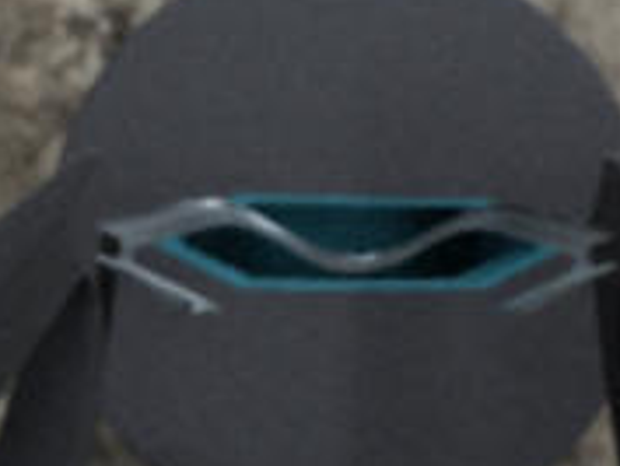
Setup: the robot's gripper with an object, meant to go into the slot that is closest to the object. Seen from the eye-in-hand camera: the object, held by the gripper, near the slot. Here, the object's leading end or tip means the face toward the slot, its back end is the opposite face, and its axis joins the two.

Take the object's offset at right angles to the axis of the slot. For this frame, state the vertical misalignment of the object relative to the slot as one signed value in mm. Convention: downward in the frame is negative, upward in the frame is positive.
-3.0 mm
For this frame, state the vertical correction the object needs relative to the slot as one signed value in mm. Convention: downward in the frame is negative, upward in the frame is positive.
+3.0 mm
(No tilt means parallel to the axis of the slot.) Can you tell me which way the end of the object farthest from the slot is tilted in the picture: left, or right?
Left
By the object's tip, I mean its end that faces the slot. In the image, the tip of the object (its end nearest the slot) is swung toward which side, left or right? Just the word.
right
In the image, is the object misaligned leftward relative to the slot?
Yes
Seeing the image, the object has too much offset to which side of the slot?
The left
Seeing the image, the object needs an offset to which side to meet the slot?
The right
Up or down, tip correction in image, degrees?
Up 5°
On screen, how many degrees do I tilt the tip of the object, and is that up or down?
5°, up
